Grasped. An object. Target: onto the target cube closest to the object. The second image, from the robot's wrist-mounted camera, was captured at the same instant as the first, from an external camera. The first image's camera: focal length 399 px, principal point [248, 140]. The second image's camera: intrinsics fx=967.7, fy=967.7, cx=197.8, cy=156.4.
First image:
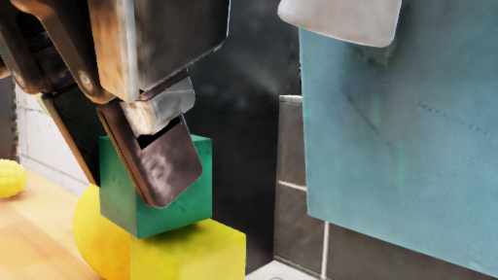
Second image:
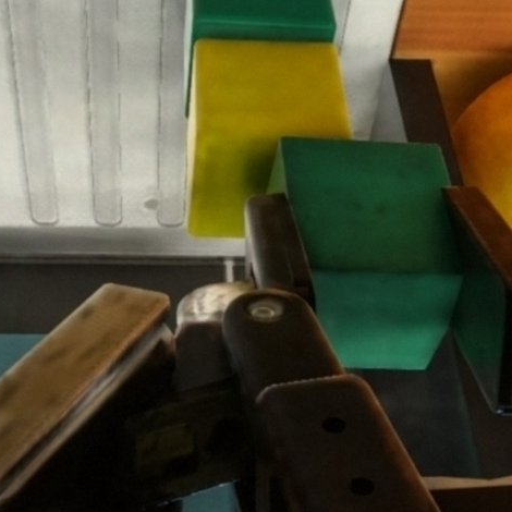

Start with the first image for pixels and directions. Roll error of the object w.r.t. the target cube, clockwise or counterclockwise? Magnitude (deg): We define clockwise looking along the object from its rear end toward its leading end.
clockwise, 3°

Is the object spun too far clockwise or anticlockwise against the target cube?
clockwise

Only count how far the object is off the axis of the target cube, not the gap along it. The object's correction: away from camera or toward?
Toward the camera.

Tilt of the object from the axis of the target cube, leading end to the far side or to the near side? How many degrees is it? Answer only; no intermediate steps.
near side, 1°

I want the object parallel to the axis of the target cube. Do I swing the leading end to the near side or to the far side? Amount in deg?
far side, 1°
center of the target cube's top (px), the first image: [188, 231]
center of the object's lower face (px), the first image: [155, 216]
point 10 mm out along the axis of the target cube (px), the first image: [188, 204]
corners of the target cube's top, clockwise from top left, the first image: [128, 230], [195, 210], [248, 232], [179, 260]
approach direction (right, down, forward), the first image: [-0.03, 0.98, 0.18]
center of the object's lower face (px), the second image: [342, 192]
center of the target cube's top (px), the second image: [266, 194]
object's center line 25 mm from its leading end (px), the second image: [363, 302]
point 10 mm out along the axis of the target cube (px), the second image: [270, 235]
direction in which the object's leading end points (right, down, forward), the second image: [-0.04, -0.73, 0.68]
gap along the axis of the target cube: 3 mm
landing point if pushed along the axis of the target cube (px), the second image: [341, 181]
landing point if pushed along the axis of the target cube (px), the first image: [155, 223]
